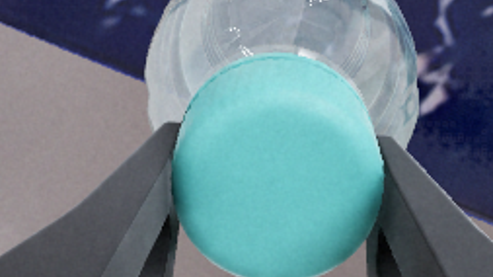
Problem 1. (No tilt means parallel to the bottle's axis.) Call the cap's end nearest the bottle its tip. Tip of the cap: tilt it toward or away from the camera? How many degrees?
Away, 6°

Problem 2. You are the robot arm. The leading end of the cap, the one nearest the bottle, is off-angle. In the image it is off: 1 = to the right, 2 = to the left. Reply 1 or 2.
2
